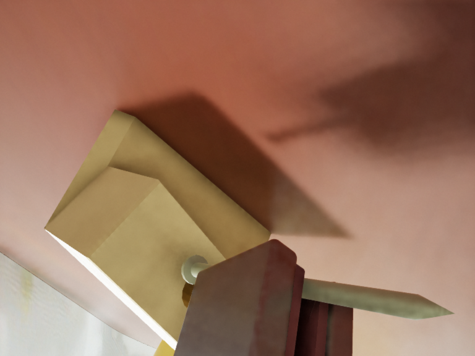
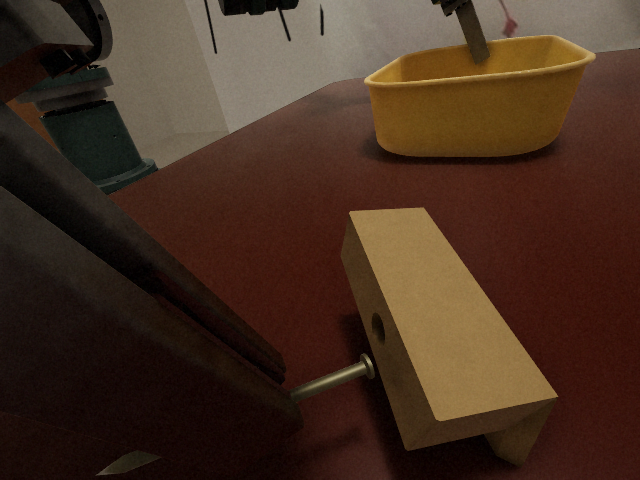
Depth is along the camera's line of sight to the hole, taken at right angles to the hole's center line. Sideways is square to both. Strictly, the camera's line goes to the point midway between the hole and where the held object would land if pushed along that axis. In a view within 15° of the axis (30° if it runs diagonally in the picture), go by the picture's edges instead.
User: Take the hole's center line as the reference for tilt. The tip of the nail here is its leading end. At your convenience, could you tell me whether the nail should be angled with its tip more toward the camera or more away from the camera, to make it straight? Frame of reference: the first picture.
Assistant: Toward

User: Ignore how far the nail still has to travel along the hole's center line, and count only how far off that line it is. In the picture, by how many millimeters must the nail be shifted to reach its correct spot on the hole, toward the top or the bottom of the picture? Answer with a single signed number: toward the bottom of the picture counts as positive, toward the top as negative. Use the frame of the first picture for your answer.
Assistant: +3.5 mm

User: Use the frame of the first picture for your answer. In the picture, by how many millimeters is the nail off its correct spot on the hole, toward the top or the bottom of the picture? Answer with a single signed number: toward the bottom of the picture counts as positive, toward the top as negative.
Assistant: -3.5 mm

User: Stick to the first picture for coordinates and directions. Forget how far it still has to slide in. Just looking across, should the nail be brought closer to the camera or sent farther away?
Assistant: farther away

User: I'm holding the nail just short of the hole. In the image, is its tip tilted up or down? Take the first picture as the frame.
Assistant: Down

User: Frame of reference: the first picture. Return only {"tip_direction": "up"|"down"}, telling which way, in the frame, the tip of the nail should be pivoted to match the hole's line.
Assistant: {"tip_direction": "up"}

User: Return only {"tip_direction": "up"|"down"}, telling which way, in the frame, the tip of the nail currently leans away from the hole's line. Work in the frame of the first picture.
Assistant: {"tip_direction": "down"}
